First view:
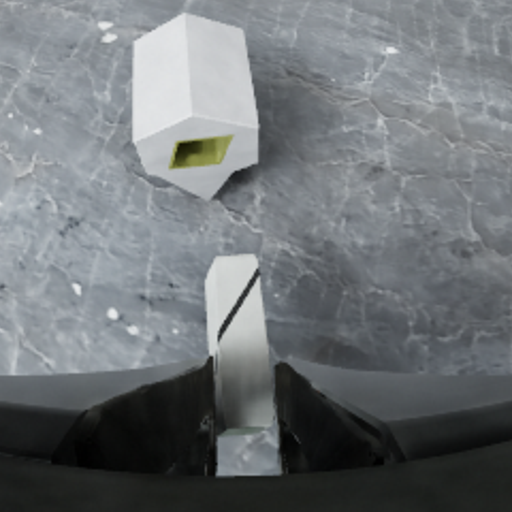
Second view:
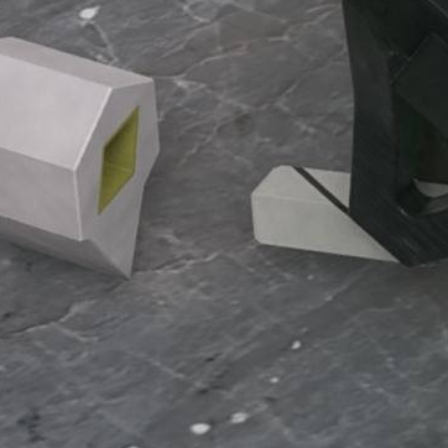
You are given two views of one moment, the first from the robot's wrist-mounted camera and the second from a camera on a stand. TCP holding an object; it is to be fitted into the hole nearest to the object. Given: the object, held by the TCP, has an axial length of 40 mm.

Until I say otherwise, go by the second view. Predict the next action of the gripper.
Tilt the object's rear end 8° toward the bottom of the picture and 10° further from the camera, pivoting on its leading end. Move the object 6.3 mm nearer to the camera. Then slide it straight in.
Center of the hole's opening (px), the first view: (199, 153)
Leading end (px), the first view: (230, 264)
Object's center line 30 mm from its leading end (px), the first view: (240, 386)
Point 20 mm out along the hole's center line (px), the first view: (205, 227)
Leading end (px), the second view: (263, 203)
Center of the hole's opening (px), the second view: (118, 160)
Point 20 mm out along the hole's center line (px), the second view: (211, 188)
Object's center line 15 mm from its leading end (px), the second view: (331, 212)
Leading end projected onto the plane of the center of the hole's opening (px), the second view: (132, 162)
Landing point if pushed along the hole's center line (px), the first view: (218, 159)
